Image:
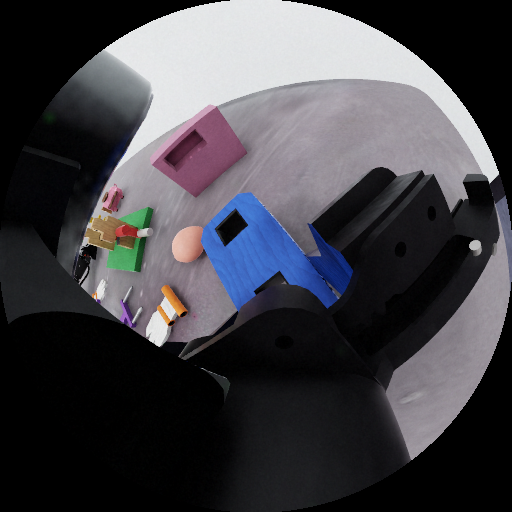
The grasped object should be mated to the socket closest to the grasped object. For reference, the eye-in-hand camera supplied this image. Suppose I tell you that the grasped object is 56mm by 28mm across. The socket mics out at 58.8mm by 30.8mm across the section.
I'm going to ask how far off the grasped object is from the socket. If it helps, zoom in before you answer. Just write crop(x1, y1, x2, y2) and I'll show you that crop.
crop(110, 100, 320, 310)
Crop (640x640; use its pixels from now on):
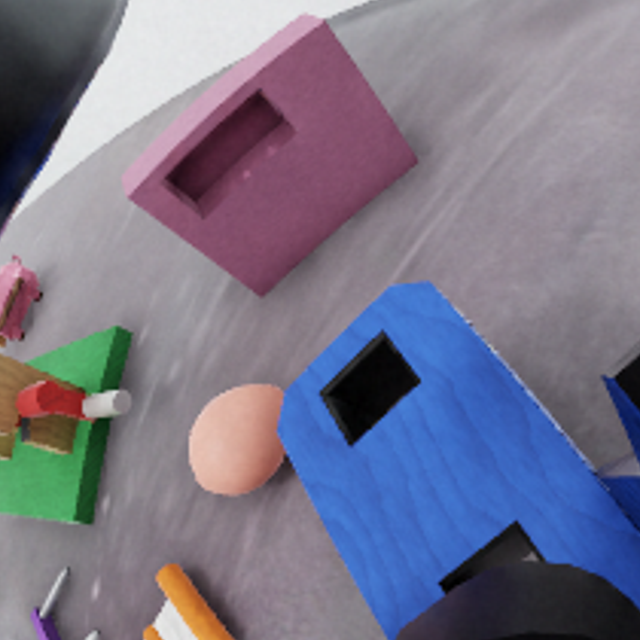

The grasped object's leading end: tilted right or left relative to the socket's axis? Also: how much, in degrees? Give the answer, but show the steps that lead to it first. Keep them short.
Leading end at x=364, y=357
50 mm back along its center line: x=459, y=495
If it were straight, that would be at x=462, y=493
The difference has a component of 3.4 px left
At about 4.1 px/mm, that's 3.4 / 4.1 = 0.8 mm
Its tail end leans asin(0.8 / 50) = 1° that way, so its leading end points right
Answer: Right, 1 degree

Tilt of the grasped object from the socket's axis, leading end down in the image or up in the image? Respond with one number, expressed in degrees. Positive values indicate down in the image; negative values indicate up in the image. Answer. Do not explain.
0

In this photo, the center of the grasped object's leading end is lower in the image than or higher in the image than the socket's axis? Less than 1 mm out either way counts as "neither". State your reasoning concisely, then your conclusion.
Leading end at x=364, y=357, socket at x=229, y=155
Gap along the axis ≈ 135.9 mm
Pushed straight in, it lands at x=232, y=173
Its miss has a component of 17.8 px down in the image
Scale that way ≈ 1.91 px/mm
Offset = 17.8 / 1.91 = 9.3 mm
Answer: Lower

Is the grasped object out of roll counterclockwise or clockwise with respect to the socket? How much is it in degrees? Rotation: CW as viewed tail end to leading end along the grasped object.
Counterclockwise, 5 degrees

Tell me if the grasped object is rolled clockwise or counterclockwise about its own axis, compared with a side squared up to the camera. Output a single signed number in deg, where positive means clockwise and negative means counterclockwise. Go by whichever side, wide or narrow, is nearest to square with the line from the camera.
-15
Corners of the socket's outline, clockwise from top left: x=158, y=183, x=260, y=87, x=299, y=132, x=204, y=219
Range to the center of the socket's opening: 25.6 cm
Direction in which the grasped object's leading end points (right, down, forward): [-0.52, -0.75, 0.40]
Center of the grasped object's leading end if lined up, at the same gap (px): x=363, y=332
